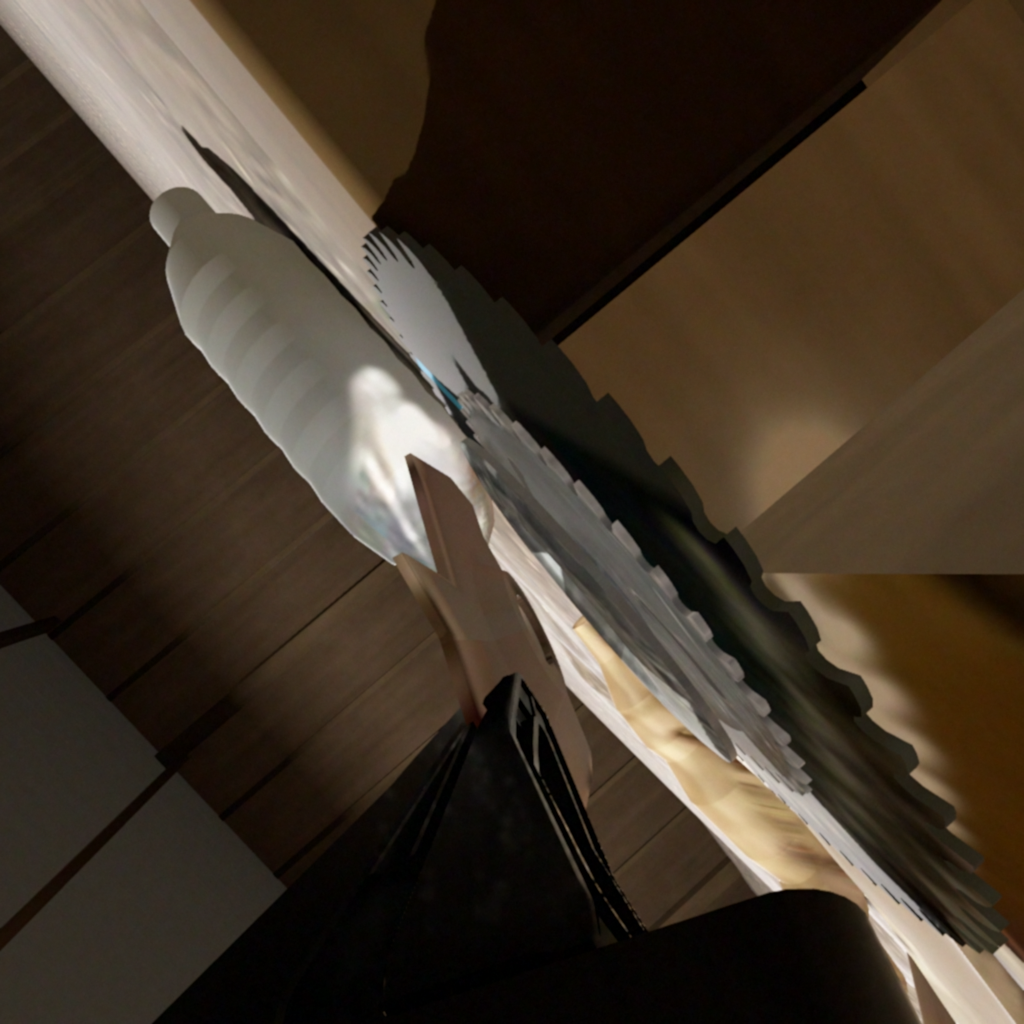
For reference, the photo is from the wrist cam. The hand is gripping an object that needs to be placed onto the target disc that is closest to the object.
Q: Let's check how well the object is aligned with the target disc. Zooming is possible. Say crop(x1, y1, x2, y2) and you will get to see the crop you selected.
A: crop(340, 390, 870, 920)
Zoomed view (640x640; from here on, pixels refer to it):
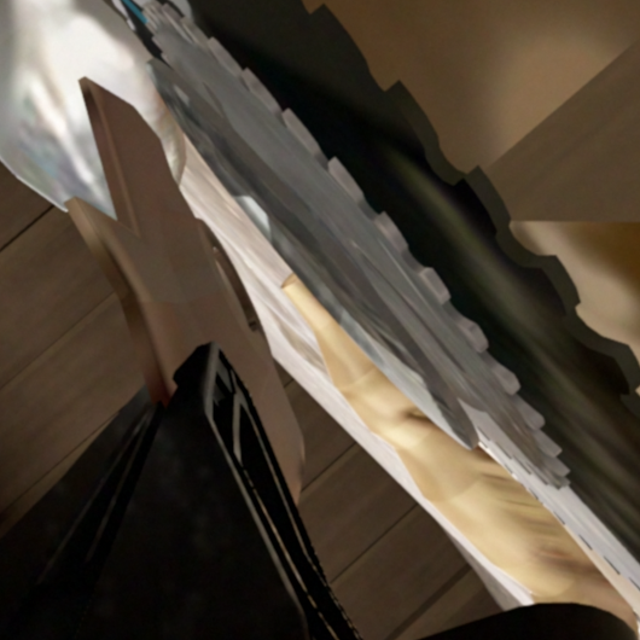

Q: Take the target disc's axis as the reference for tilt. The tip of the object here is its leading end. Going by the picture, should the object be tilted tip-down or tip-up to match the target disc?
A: tip-up

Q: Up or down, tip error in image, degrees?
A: Down 14.0°

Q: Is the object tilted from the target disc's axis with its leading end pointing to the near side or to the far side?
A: near side

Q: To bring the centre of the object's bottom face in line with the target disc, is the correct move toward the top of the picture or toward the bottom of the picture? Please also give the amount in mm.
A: down, 6 mm

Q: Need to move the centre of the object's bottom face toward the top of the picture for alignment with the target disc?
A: no

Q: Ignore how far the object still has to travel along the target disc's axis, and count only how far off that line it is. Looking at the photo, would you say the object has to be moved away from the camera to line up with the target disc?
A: No

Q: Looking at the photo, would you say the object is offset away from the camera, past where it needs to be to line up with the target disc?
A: Yes
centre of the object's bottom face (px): x=235, y=290
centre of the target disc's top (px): x=301, y=273
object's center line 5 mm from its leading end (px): x=216, y=300
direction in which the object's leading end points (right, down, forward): [0.88, -0.46, -0.09]
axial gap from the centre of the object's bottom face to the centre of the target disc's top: 13 mm
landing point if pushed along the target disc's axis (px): x=277, y=254
